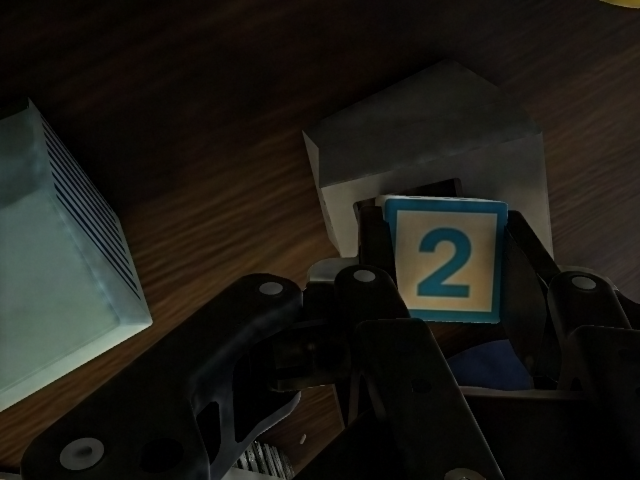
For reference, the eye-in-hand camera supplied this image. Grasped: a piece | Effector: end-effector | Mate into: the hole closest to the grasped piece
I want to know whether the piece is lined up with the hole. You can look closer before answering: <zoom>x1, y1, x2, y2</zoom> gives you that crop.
<zoom>280, 120, 560, 400</zoom>
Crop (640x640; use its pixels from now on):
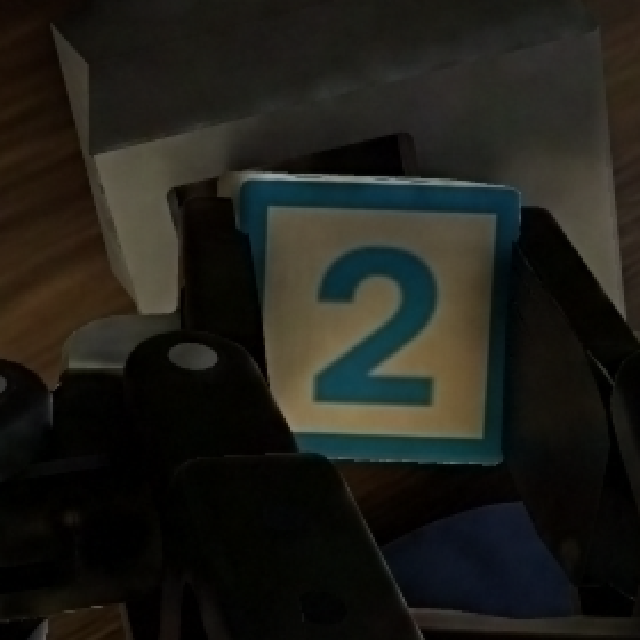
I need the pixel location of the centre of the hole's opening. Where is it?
(309, 263)
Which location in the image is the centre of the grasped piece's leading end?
(330, 292)
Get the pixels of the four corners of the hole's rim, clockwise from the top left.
(163, 189), (411, 129), (446, 333), (218, 384)
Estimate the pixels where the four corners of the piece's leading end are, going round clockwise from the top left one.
(217, 170), (455, 178), (441, 412), (207, 404)
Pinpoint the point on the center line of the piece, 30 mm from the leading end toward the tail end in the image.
(374, 323)
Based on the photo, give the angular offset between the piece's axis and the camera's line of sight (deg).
11 degrees
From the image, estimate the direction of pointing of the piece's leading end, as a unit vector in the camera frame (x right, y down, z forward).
[0.01, -0.10, 1.00]
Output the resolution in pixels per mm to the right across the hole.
7.5
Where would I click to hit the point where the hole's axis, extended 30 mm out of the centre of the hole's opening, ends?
(345, 397)
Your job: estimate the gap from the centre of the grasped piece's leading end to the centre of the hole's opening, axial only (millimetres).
8.1 mm
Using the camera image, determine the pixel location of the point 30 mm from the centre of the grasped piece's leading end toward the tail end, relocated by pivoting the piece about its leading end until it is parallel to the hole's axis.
(370, 437)
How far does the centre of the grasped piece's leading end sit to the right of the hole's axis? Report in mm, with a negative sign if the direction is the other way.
1.6
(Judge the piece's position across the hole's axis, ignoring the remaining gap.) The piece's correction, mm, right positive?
-1.6 mm
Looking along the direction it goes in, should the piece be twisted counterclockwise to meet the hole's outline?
Yes.
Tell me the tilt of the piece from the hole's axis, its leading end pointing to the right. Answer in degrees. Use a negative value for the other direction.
-7
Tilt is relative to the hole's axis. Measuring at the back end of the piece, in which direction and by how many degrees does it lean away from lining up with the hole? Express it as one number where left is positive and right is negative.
-7°
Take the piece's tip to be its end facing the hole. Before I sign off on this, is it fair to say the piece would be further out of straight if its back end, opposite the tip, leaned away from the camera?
No
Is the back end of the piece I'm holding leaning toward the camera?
Yes.
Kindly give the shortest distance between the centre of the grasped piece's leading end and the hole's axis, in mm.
1.6 mm
